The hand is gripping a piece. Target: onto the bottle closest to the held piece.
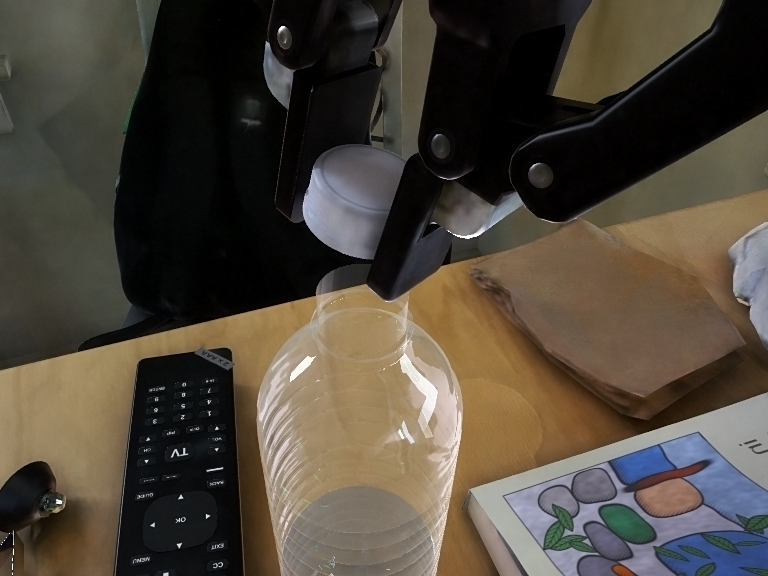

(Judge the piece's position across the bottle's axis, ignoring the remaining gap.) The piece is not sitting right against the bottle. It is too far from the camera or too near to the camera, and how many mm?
Too far from the camera, by 3.5 mm.
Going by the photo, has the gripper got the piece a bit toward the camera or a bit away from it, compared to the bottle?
A bit away from the camera, 3.5 mm.
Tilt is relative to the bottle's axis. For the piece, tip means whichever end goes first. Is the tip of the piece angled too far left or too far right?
Too far left
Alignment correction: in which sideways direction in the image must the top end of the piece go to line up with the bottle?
Left
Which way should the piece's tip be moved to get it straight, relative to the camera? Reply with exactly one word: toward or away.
toward
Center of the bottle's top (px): (362, 320)
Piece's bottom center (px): (361, 218)
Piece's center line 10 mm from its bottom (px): (371, 184)
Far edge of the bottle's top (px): (362, 286)
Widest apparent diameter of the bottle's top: 104 px
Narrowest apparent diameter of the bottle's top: 71 px
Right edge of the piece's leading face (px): (419, 228)
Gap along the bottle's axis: 30.0 mm
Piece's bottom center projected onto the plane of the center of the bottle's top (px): (361, 311)
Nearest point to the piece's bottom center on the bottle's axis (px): (363, 226)
